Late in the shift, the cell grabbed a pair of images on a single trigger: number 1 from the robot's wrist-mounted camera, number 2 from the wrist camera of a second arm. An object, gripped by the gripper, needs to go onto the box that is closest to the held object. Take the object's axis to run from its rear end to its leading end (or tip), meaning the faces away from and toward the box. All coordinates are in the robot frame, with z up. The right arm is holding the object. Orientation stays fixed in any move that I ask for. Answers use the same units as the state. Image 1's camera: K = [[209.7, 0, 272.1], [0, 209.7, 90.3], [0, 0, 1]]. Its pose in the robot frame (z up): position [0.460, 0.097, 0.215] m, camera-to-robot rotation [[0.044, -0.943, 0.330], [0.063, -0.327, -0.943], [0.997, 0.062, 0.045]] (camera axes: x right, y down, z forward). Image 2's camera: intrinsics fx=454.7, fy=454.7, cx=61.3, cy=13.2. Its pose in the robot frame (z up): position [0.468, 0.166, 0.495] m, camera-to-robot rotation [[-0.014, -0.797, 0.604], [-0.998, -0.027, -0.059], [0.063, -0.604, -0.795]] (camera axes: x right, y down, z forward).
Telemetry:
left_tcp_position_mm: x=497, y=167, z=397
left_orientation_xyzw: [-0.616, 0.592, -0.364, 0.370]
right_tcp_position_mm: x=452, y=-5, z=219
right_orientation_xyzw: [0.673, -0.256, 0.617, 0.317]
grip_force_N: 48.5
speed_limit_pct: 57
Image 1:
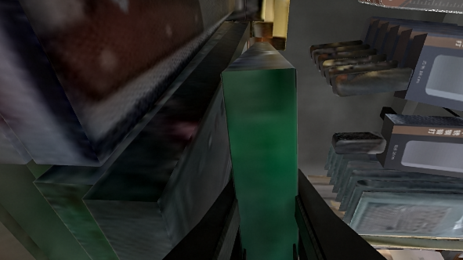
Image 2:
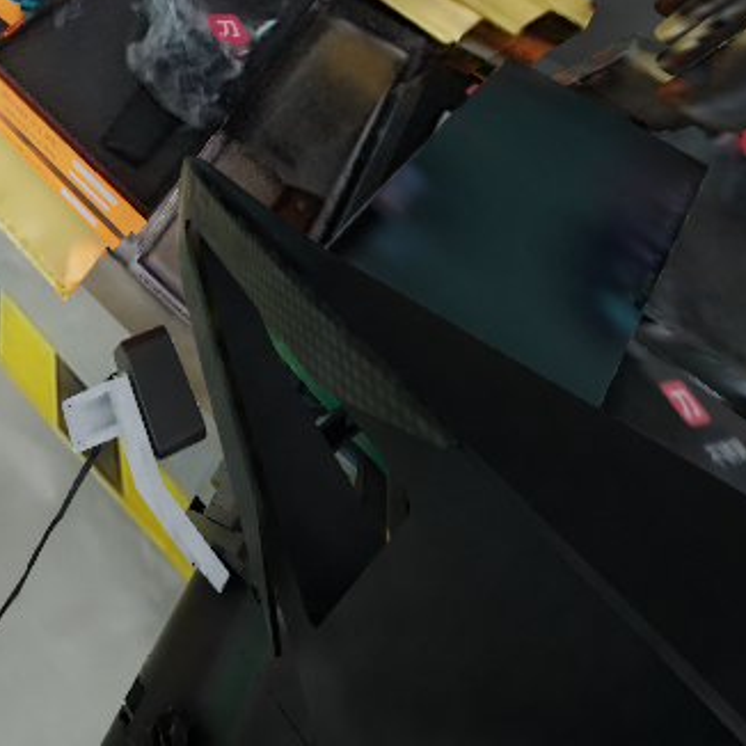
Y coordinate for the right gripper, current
-5

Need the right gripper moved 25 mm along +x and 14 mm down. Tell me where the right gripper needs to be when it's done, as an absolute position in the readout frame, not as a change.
x=477, y=-5, z=205
